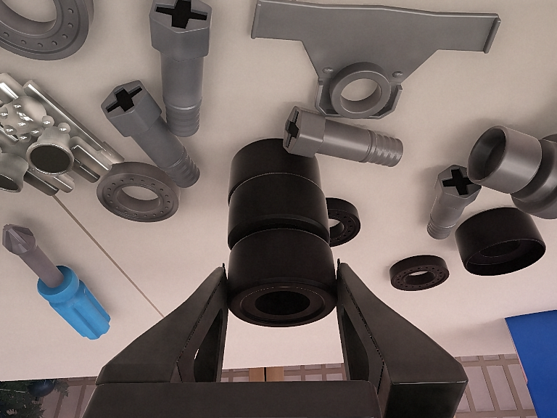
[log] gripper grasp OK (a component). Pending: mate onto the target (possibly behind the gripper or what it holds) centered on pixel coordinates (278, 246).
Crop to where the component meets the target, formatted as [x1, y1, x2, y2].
[190, 170, 360, 340]
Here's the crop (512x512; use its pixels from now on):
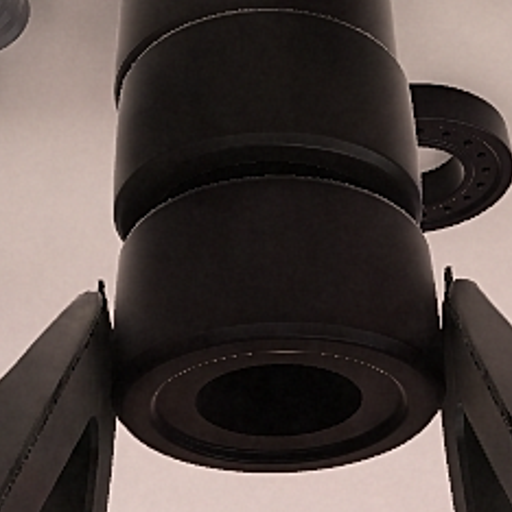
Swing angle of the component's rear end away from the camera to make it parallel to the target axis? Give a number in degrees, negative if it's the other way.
2
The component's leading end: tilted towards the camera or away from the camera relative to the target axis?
Away
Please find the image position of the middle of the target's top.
(267, 229)
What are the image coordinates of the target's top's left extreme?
(115, 233)
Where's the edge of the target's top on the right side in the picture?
(420, 225)
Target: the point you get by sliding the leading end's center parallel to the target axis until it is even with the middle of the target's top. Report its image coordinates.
(273, 242)
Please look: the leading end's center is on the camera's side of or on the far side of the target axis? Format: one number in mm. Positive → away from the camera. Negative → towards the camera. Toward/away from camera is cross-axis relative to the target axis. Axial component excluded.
3.7
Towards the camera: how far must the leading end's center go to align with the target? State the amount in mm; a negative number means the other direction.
3.7
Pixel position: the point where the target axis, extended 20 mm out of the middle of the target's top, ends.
(271, 356)
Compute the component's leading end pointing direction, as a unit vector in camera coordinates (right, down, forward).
[-0.02, -0.78, 0.62]
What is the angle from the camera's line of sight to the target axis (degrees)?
59 degrees
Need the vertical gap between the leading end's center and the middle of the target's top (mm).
3.4 mm
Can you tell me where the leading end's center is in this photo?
(274, 262)
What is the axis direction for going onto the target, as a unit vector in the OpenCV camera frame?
[-0.02, -0.80, 0.60]
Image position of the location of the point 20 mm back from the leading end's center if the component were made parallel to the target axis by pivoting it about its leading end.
(278, 391)
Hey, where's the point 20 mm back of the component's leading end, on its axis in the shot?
(278, 389)
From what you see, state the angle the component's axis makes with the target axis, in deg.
2 degrees
